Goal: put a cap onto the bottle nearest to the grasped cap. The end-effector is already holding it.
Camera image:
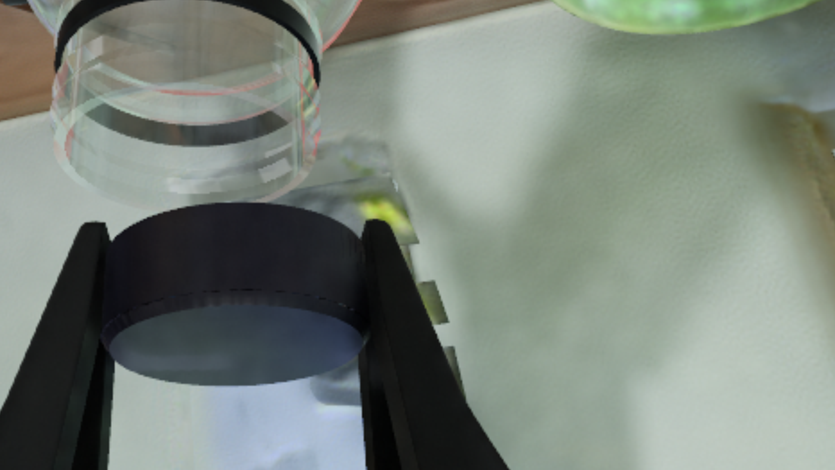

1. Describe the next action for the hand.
Move the cap 7.6 mm left and 14.3 mm to the near side. Then guide it straight on.
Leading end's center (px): (236, 261)
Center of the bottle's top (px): (186, 157)
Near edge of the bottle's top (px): (184, 82)
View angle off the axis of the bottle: 60°
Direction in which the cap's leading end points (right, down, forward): [-0.05, -0.88, 0.48]

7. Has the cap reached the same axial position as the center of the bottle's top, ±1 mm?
No
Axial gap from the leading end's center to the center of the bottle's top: 9.6 mm
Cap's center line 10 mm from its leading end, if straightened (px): (236, 324)
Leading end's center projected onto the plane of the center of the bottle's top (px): (237, 204)
